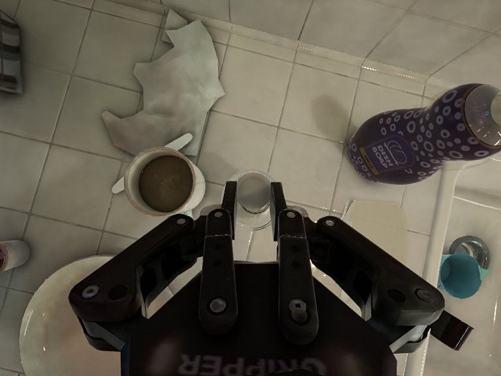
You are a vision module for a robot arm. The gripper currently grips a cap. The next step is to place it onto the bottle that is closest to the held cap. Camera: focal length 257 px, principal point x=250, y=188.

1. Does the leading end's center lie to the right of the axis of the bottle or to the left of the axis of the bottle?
Left

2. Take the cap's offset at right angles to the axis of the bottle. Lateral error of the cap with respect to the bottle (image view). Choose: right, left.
Left

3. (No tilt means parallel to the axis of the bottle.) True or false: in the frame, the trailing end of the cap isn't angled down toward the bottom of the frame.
False

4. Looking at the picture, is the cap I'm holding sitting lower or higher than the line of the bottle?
higher

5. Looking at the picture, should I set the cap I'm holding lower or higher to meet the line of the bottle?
lower

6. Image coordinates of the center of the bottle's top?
x=255, y=198

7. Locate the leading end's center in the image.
x=252, y=188

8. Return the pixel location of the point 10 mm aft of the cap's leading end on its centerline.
x=253, y=190

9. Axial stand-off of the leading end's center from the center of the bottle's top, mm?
Can't tell exactly when looking along the axis: about 24 to 46 mm. A side view would help.

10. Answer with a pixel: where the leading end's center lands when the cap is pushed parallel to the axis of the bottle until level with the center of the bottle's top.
x=250, y=190
